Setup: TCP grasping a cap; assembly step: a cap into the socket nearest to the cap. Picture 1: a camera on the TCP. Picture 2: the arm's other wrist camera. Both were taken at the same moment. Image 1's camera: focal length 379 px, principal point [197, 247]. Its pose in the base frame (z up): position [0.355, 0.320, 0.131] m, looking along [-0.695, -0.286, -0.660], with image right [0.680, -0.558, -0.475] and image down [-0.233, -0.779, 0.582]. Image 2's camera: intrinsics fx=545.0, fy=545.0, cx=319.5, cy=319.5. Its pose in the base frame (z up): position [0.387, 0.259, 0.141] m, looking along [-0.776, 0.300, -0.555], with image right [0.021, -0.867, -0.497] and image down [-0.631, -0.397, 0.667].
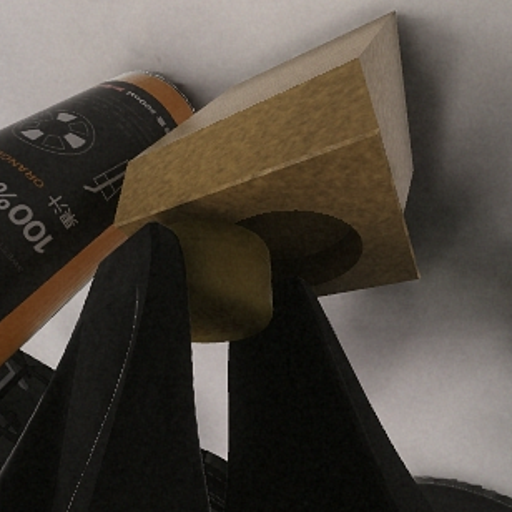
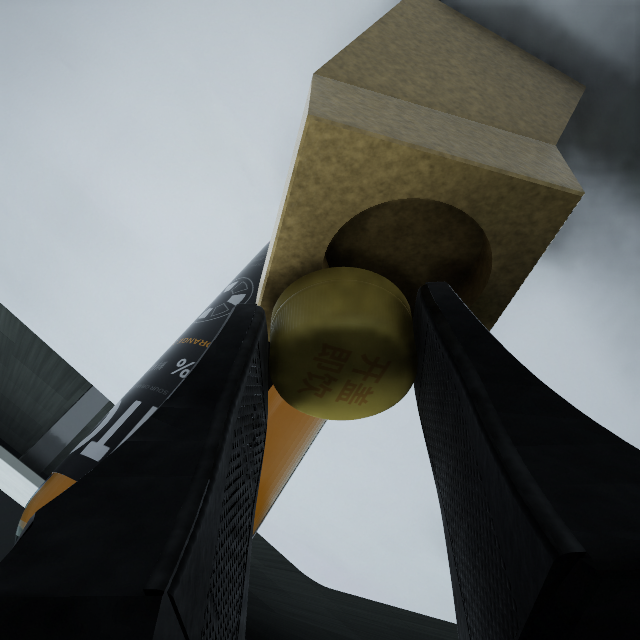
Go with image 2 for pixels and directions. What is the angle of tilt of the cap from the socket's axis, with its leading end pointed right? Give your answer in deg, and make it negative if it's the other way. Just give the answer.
-3
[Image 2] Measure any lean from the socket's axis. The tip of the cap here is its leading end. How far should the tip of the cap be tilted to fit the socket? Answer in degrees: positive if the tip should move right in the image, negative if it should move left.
+3°
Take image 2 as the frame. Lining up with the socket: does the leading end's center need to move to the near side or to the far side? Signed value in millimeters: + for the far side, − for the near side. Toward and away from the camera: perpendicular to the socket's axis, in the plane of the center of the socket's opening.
-12.5
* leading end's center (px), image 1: [203, 258]
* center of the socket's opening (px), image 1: [284, 256]
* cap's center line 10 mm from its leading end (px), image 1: [203, 296]
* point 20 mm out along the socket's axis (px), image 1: [289, 337]
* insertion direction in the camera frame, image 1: [0.07, -0.84, 0.54]
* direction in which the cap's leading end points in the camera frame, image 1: [0.02, -0.84, 0.54]
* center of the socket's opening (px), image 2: [406, 272]
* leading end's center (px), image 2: [341, 322]
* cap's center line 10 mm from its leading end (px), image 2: [342, 354]
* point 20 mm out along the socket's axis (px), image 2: [414, 340]
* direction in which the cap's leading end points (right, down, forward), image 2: [0.00, -0.66, 0.75]
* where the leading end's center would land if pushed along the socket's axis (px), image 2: [341, 319]
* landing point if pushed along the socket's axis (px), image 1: [203, 254]
